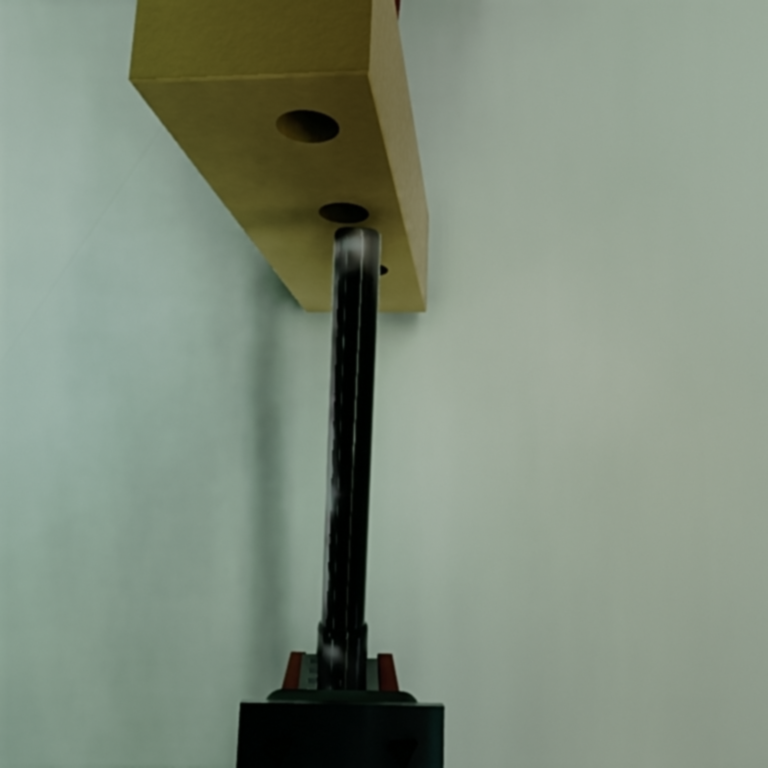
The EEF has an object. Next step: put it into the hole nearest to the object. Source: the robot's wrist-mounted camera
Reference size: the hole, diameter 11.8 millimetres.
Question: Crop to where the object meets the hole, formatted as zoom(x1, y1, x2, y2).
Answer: zoom(230, 120, 480, 370)
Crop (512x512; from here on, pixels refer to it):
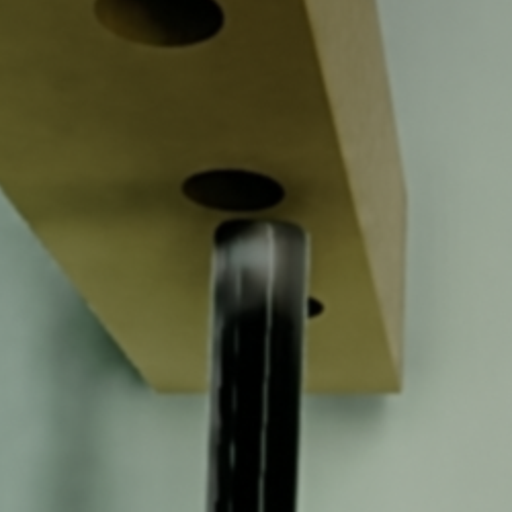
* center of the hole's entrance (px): (232, 191)
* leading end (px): (262, 222)
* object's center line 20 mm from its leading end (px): (255, 397)
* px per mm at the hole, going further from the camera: 3.5
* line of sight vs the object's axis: 84.9°
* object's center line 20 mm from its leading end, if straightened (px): (254, 390)
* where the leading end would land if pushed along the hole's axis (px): (263, 191)
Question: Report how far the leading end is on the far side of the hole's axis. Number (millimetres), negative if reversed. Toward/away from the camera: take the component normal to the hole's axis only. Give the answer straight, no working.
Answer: -0.4
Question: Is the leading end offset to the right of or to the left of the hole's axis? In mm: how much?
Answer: 3.5 mm right
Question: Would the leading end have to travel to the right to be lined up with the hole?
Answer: no
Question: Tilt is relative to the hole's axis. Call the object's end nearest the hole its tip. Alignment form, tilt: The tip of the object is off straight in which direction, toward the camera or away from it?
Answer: The tip is off straight by 17.2° toward the camera.
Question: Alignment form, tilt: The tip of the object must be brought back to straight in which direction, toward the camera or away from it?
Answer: The tip must be brought back 17.2° away from the camera.
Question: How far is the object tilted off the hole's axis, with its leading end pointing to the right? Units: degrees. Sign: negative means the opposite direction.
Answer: -0.6
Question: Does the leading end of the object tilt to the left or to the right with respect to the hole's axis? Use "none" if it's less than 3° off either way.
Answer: none
